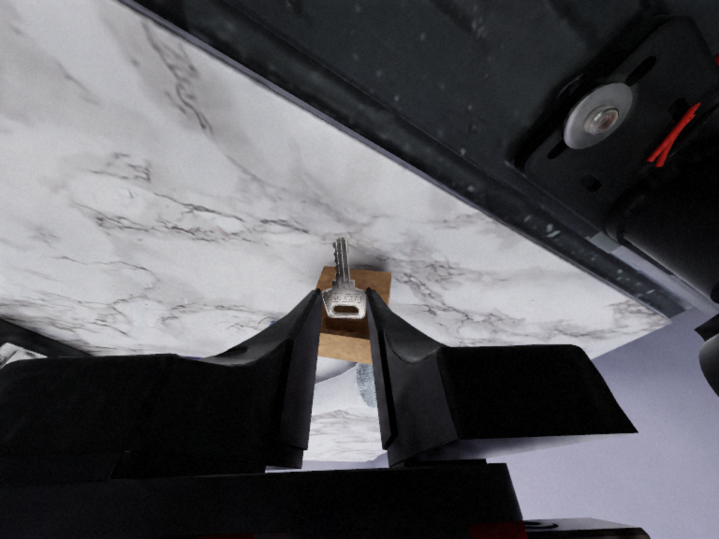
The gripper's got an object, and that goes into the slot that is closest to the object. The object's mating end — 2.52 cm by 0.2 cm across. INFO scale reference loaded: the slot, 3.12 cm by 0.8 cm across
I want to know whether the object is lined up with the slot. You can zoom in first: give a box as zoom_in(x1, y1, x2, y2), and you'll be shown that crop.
zoom_in(260, 200, 440, 380)
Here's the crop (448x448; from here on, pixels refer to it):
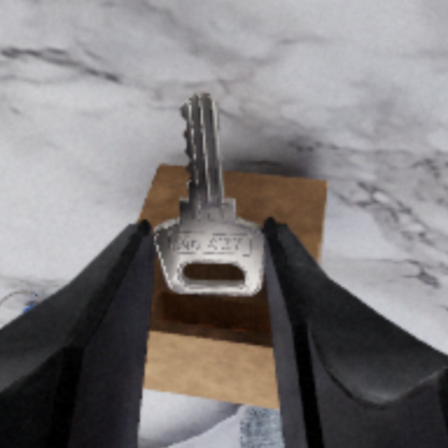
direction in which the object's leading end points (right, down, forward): [0.04, 0.85, 0.53]
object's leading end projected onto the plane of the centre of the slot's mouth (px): [216, 311]
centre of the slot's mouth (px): [216, 313]

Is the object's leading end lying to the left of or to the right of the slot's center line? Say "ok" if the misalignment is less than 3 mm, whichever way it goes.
ok
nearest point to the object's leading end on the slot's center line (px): [214, 294]

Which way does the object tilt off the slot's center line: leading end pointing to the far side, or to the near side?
near side

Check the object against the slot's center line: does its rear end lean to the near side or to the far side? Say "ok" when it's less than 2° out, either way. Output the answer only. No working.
far side
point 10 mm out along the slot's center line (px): [214, 288]

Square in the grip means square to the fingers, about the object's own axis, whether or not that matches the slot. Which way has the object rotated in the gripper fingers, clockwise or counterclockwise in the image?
Clockwise
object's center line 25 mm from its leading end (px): [207, 204]
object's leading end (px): [214, 292]
